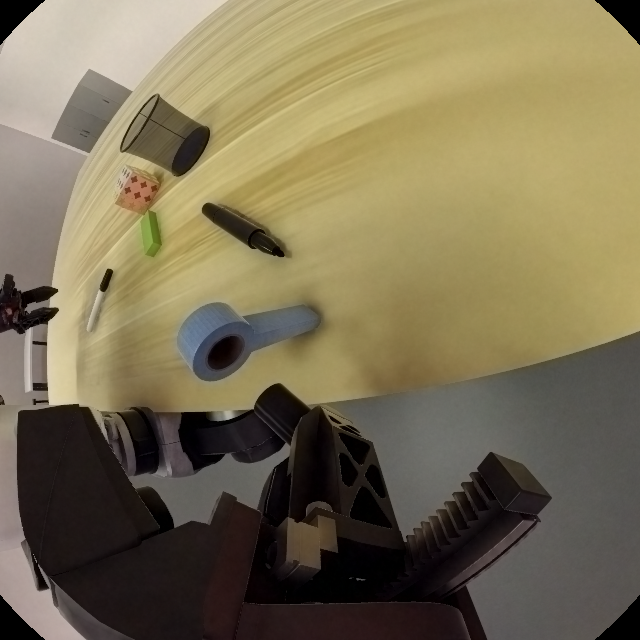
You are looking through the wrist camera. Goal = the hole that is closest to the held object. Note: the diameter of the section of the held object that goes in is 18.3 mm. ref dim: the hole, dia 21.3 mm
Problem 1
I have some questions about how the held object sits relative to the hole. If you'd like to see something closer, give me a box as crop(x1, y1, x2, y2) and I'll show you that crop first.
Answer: crop(190, 300, 330, 440)
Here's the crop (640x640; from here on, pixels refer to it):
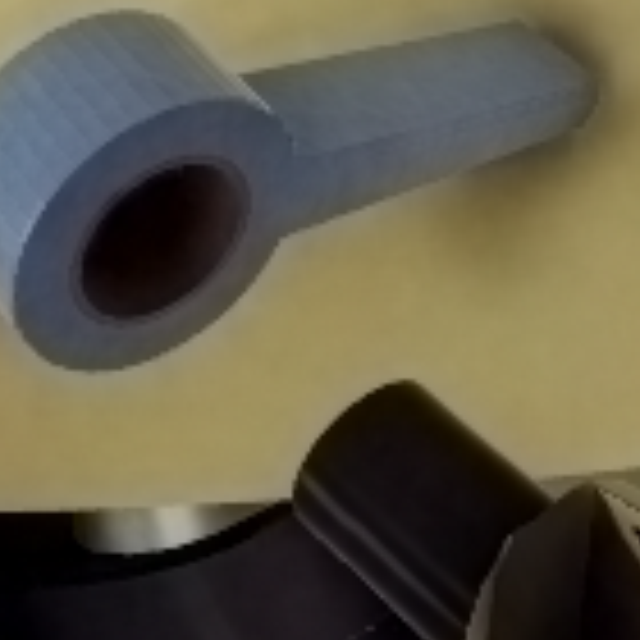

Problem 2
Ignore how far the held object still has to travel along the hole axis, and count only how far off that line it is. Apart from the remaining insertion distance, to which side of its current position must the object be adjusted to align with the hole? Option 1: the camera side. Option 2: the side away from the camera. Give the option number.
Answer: 1
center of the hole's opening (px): (162,243)
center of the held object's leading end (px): (359,449)
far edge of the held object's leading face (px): (384,476)
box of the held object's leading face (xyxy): [288, 376, 425, 519]
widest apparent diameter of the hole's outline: 189 px
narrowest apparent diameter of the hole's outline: 116 px
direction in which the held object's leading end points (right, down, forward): [-0.74, -0.50, 0.45]
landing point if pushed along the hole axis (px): (172,246)
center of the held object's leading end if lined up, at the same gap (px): (349,448)
